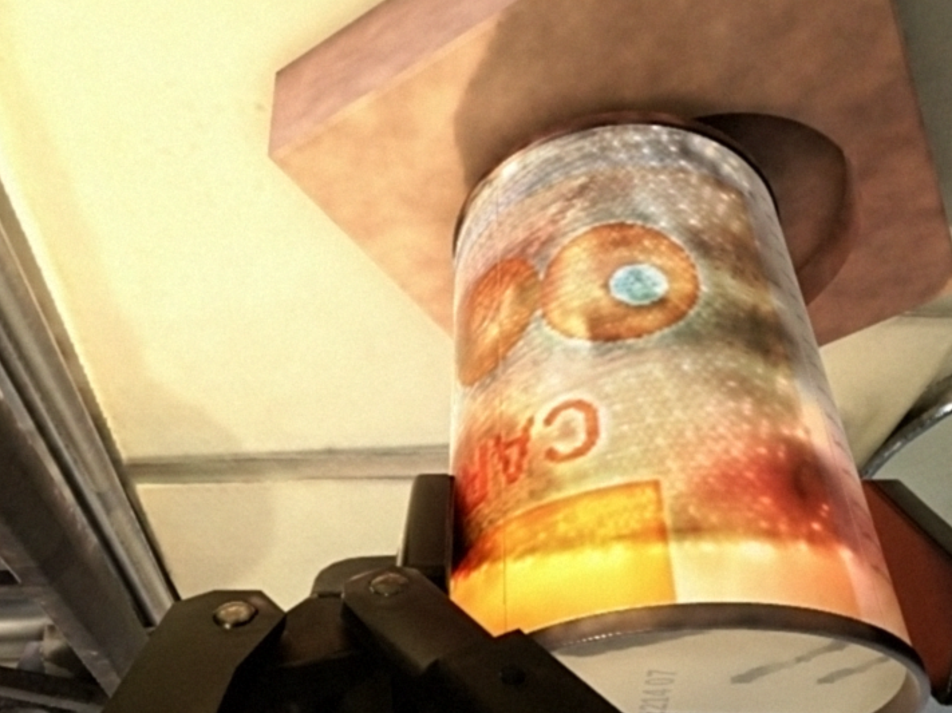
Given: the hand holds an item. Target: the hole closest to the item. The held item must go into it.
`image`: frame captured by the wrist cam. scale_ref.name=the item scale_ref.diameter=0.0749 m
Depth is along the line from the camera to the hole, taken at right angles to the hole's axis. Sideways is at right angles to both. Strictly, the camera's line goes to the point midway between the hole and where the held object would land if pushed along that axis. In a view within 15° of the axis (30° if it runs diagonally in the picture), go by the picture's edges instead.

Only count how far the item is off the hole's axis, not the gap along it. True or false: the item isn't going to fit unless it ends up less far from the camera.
False
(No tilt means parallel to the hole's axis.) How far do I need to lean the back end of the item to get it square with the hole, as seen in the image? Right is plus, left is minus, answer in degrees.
5°
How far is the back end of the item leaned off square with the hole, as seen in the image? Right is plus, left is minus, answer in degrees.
-5°
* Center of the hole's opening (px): (696, 254)
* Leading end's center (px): (612, 250)
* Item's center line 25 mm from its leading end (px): (623, 329)
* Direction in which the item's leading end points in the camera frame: [-0.01, -0.78, 0.62]
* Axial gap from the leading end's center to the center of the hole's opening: 5 mm
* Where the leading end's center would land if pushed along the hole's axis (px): (609, 236)
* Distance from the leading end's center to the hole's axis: 24 mm
